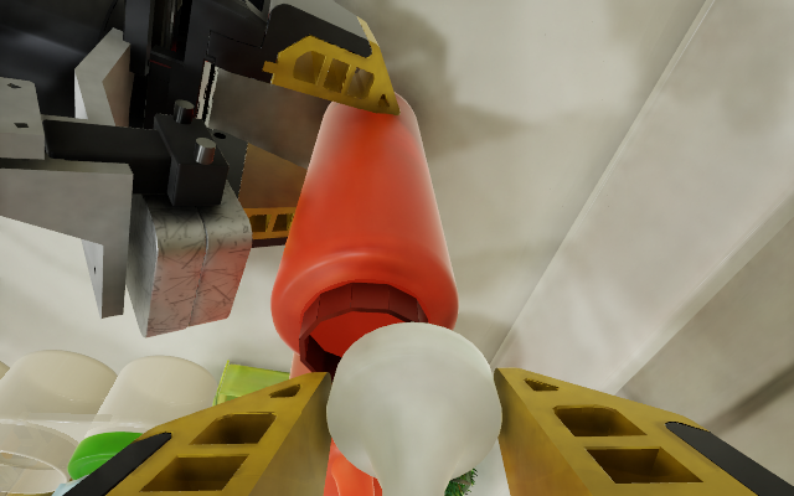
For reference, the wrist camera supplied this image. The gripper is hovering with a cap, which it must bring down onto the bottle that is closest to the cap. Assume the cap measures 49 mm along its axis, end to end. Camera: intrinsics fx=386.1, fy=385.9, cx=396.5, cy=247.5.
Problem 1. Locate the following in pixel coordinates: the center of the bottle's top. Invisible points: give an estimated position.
(365, 353)

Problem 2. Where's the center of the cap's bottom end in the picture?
(413, 387)

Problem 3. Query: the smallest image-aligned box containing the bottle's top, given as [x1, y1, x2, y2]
[298, 308, 430, 389]

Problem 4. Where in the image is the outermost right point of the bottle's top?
(431, 350)

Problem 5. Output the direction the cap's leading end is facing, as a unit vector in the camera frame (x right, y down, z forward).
[0.04, -0.36, 0.93]

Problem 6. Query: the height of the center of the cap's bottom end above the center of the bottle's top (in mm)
7

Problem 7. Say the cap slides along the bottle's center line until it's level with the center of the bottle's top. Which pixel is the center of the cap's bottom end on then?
(411, 363)

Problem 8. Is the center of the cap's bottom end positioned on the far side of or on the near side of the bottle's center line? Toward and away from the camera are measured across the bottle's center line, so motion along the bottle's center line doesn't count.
far side

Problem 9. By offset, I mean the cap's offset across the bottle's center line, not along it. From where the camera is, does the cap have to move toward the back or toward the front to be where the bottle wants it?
front

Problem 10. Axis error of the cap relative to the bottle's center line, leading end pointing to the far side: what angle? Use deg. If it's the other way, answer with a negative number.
+17.5

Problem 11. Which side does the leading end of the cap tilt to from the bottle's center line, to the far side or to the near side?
far side

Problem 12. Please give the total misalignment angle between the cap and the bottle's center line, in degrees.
18.2
